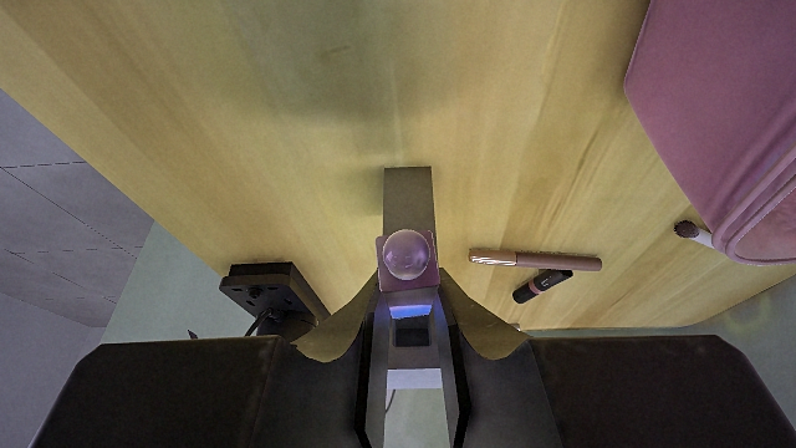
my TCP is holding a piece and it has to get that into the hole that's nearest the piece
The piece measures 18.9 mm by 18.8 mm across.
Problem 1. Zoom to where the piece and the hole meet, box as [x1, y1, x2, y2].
[310, 160, 540, 390]
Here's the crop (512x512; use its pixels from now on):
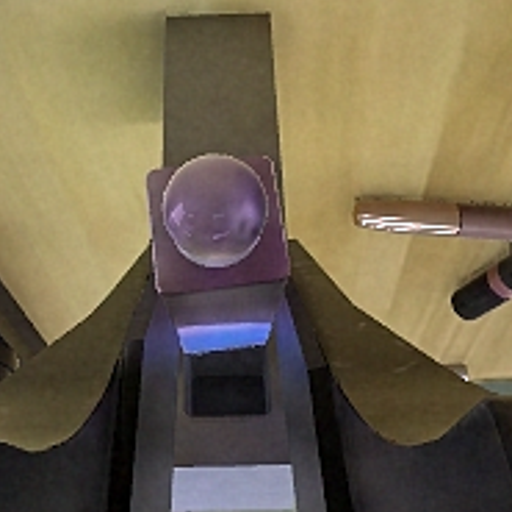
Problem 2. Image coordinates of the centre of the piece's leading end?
(220, 306)
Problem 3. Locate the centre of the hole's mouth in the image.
(226, 372)
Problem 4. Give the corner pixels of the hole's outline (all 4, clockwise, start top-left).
(183, 331), (267, 329), (272, 415), (183, 417)
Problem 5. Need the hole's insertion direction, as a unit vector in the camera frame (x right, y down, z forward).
[0.05, 0.55, 0.83]
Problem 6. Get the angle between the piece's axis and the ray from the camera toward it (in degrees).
9.8 degrees
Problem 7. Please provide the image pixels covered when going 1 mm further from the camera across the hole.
4.4
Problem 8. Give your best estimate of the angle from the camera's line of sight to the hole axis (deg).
17.4 degrees
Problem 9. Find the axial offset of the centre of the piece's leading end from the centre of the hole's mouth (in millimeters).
12.3 mm
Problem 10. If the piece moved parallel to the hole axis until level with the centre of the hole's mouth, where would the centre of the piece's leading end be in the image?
(221, 326)
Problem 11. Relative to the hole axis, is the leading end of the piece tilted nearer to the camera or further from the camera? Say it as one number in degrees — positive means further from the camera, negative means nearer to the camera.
12.1
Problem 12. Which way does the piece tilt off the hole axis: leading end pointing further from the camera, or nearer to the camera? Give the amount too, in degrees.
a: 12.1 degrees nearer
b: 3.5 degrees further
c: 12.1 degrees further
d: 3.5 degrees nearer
c
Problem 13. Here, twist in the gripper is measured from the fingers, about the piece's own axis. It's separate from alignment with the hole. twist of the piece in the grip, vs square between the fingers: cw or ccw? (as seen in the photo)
ccw
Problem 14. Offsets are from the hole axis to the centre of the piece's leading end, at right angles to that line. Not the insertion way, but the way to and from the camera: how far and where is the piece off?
10.8 mm too far from the camera
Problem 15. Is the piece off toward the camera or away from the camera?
away from the camera
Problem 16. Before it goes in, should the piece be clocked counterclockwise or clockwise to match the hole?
clockwise
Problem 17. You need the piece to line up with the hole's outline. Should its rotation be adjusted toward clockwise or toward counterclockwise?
It should be adjusted toward clockwise.
